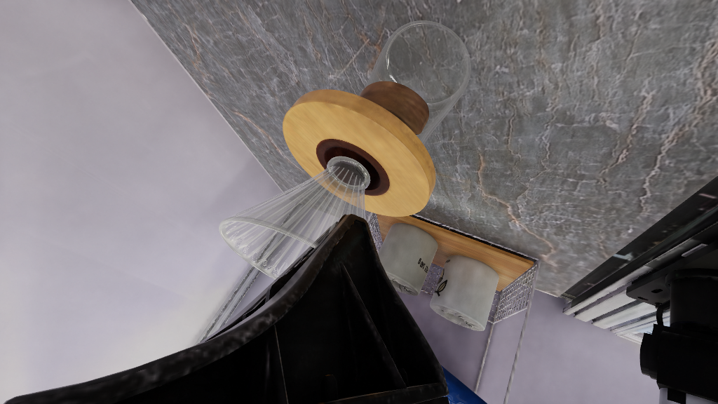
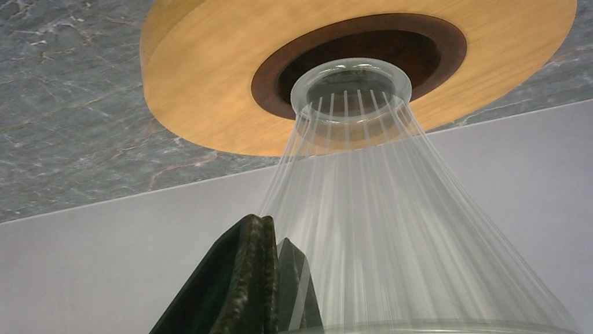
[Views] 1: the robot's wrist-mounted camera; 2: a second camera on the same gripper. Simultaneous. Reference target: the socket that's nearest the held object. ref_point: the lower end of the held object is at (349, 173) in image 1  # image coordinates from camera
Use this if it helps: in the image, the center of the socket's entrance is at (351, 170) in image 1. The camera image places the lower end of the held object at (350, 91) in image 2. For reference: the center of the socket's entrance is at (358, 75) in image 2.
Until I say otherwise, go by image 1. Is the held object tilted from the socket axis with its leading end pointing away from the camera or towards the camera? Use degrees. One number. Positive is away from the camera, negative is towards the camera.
9
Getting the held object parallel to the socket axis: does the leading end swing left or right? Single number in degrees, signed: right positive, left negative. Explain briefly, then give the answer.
Leading end at (349, 173)
50 mm back along its center line: (318, 229)
If it were straight, that would be at (312, 230)
The difference has a component of 4.5 px right
At about 1.56 px/mm, that's 4.5 / 1.56 = 2.9 mm
Its tail end leans asin(2.9 / 50) = 3° that way, so its leading end points left
So: 3
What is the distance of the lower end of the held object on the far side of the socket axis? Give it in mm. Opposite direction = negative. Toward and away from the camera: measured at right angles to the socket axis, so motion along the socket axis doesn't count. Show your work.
Image 1: leading end at (349, 173), socket at (351, 170)
Image 2: leading end at (350, 91), socket at (358, 75)
Let g be the gap along the axis, d the offset away from image 1's camera, and s the offset to the right in image 1
s ≈ -0.5 mm
In image 1 it looks 2.7 mm out along the axis: 0.88 g + 0.48 d = 2.7
In image 2 it looks -3.2 mm across the axis (right is positive): 0.81 d + 0.59 s = -3.2
Solving: g = 5.0 mm, d = -3.6 mm
So: -3.6
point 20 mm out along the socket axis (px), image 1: (338, 190)
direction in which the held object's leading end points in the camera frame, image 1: [0.36, -0.76, 0.54]
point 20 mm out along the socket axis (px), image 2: (373, 139)
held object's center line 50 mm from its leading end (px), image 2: (366, 261)
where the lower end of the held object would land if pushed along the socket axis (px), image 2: (347, 75)
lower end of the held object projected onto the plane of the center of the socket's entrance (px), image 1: (352, 167)
